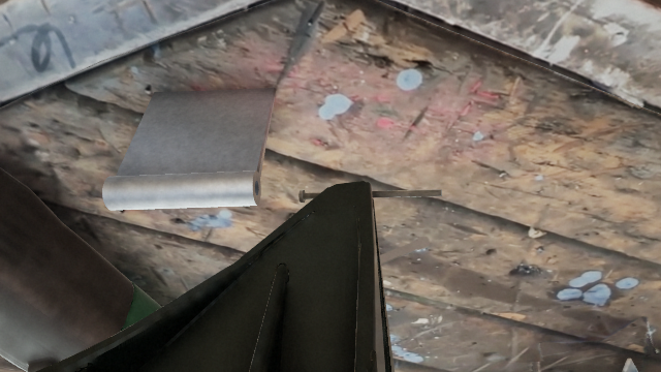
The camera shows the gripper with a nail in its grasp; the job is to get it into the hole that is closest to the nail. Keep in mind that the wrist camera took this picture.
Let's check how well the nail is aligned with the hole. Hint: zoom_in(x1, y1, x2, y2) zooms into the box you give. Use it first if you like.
zoom_in(240, 110, 430, 300)
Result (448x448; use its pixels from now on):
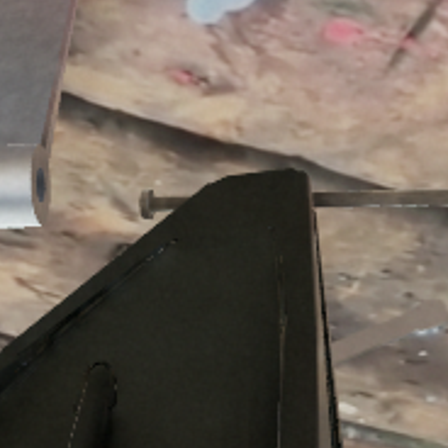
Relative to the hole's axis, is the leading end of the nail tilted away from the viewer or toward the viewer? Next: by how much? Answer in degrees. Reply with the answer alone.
away, 7 degrees
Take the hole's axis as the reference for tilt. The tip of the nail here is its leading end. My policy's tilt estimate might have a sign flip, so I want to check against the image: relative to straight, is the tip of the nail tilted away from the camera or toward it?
The tip is tilted away from the camera.
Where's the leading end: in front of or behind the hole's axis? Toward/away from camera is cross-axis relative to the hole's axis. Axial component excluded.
in front
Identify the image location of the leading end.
(143, 204)
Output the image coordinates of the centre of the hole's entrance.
(40, 184)
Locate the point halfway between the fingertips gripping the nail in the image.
(201, 205)
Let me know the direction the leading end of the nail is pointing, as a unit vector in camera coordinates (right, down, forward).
[-0.97, 0.03, 0.23]
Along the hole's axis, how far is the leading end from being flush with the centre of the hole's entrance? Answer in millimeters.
14.1 mm
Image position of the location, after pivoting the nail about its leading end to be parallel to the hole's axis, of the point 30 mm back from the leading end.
(380, 196)
